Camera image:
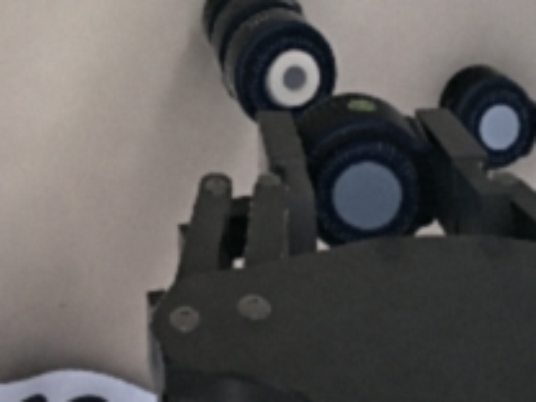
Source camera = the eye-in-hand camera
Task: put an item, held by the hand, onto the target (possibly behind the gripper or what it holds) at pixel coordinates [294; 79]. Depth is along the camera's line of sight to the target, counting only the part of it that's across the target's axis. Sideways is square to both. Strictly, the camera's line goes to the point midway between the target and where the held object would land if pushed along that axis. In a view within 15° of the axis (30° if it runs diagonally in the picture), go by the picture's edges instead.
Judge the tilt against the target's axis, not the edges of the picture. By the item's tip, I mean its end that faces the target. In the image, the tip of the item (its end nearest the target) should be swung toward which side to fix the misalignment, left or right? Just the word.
left
